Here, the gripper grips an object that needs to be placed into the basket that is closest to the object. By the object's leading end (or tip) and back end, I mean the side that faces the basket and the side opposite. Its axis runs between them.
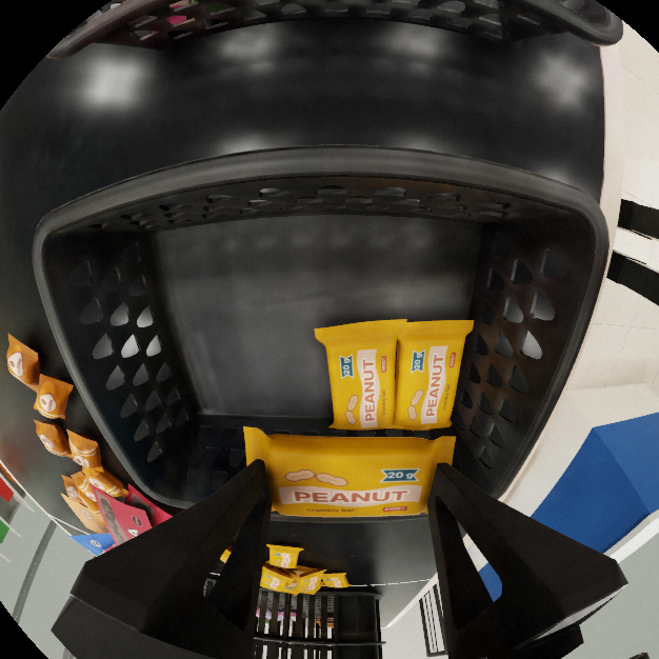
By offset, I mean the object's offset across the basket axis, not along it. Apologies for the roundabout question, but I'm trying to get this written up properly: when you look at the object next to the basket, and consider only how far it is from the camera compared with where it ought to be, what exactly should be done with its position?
Move it closer to the camera
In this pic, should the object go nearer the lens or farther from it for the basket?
Nearer
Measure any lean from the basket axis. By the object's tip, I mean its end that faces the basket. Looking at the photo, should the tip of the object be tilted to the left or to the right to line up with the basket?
To the left.
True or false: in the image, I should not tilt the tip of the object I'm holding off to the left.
False
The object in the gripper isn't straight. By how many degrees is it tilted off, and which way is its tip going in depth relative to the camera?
10°, tip away from the camera
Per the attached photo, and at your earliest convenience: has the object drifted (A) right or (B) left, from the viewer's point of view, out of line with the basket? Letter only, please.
A
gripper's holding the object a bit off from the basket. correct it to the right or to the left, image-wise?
to the left
